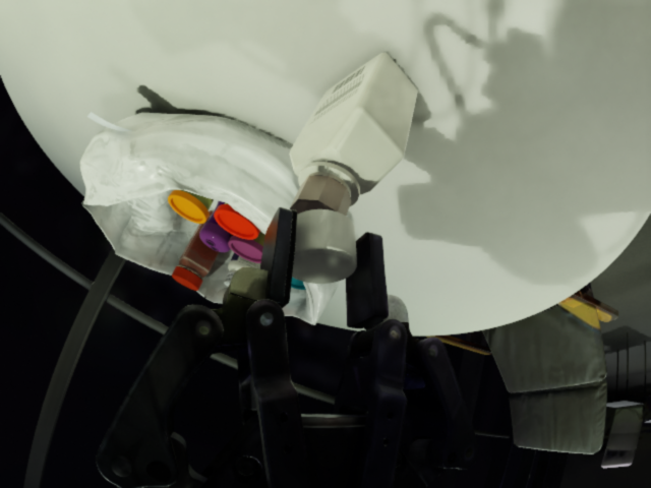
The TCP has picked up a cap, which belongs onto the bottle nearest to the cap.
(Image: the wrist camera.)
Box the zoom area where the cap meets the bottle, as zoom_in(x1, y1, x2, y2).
zoom_in(270, 180, 380, 290)
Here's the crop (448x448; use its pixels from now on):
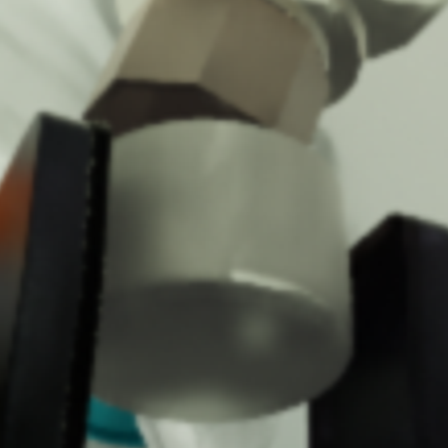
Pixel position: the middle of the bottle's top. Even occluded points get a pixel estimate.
[186, 152]
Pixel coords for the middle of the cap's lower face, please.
[204, 212]
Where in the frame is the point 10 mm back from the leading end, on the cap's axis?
[204, 291]
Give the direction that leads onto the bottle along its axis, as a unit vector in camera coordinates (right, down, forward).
[0.31, -0.83, 0.46]
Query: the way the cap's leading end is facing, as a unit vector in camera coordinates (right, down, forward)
[-0.01, -0.83, 0.56]
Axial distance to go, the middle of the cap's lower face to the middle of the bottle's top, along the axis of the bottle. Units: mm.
6.3 mm
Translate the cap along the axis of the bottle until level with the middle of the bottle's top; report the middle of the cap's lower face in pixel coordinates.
[223, 165]
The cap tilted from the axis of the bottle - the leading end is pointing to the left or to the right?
Left
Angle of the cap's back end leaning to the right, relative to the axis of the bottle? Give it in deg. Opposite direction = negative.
+17
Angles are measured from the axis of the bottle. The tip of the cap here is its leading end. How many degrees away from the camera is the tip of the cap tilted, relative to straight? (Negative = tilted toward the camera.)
9°
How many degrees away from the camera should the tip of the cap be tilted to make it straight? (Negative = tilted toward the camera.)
-9°
